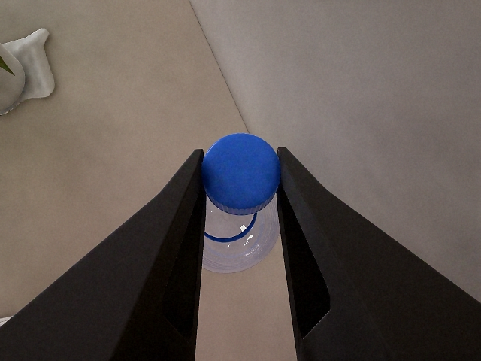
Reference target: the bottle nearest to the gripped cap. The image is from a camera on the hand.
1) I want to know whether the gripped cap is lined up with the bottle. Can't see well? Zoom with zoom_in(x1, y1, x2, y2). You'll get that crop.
zoom_in(160, 110, 320, 270)
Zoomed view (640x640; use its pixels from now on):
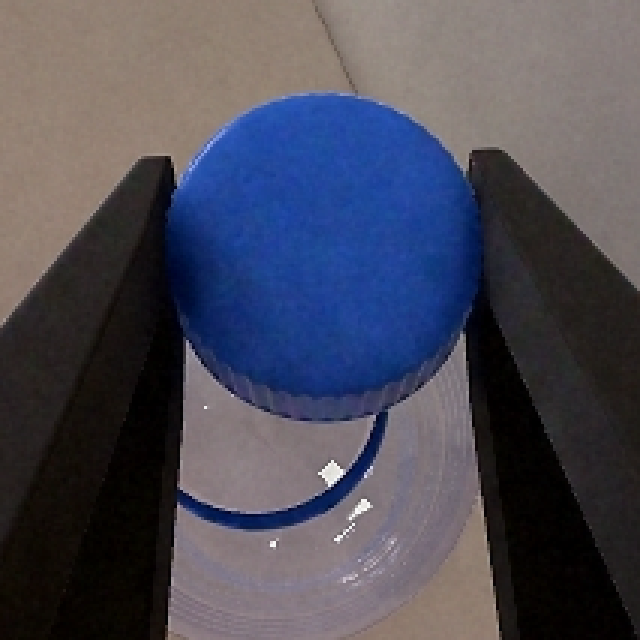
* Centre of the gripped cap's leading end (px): (322, 275)
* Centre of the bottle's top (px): (255, 386)
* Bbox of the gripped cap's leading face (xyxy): [174, 138, 470, 423]
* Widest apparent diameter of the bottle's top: 251 px
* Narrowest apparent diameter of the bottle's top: 243 px
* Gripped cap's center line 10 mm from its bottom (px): (324, 245)
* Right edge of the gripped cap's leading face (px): (470, 275)
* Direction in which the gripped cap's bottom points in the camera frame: [-0.01, 0.27, 0.96]
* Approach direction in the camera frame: [-0.02, 0.21, 0.98]
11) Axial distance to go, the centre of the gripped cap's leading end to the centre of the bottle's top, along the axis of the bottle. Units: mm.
Unclear when looking along the axis: roughly 1 to 13 mm. A side view would settle it.
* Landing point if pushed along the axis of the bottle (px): (321, 287)
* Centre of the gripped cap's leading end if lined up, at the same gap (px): (252, 379)
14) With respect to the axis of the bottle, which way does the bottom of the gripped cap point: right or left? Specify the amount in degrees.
0.6° right
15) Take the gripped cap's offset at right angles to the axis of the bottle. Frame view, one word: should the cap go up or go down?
down
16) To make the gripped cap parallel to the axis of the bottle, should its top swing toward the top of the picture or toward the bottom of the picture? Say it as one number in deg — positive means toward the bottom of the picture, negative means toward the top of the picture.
+3.4
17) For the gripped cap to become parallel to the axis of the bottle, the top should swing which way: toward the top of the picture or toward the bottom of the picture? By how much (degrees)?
3.4° down
